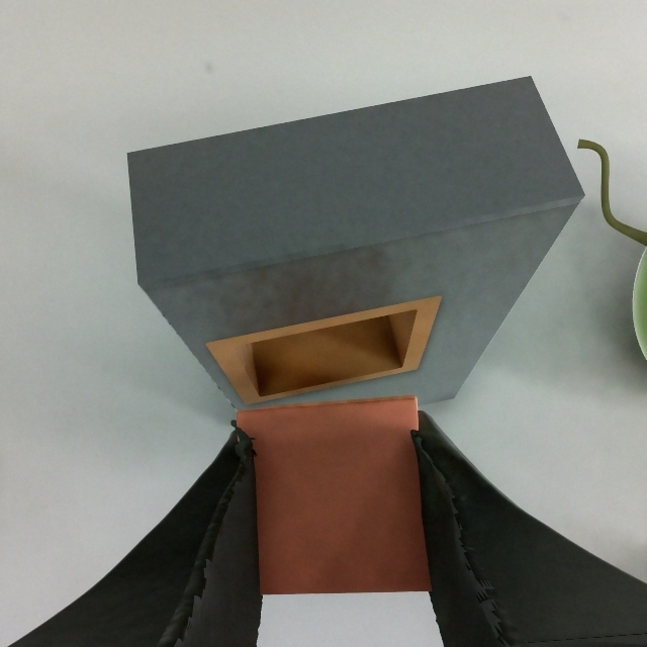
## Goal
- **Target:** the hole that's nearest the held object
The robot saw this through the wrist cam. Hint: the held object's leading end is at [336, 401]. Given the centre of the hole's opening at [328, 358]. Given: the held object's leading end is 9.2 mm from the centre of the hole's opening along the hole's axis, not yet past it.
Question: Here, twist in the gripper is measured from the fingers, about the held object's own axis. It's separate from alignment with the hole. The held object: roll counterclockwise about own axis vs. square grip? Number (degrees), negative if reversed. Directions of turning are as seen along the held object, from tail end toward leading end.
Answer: 7
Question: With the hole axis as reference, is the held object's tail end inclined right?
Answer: No
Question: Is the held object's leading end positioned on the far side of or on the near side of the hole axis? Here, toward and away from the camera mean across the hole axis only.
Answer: Far side
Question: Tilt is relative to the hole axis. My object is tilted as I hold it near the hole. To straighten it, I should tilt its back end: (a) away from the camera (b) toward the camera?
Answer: b
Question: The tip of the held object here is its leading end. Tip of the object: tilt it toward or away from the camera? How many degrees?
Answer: Away, 16°
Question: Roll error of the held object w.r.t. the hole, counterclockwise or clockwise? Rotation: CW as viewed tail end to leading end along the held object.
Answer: Counterclockwise
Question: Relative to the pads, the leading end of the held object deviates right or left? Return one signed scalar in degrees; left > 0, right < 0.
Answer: -1
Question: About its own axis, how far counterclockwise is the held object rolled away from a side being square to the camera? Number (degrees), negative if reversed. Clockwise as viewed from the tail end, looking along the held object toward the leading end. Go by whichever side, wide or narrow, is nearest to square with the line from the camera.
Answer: 8
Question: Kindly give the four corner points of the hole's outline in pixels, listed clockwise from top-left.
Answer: [231, 346], [418, 308], [402, 367], [259, 397]
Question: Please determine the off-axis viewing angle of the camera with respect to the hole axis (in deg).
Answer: 71
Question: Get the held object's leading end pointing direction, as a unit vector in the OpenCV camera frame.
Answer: [-0.08, -0.99, 0.12]
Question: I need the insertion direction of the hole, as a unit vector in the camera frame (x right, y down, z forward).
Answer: [-0.20, -0.90, 0.38]
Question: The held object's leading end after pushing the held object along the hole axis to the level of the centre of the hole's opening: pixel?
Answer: [327, 362]
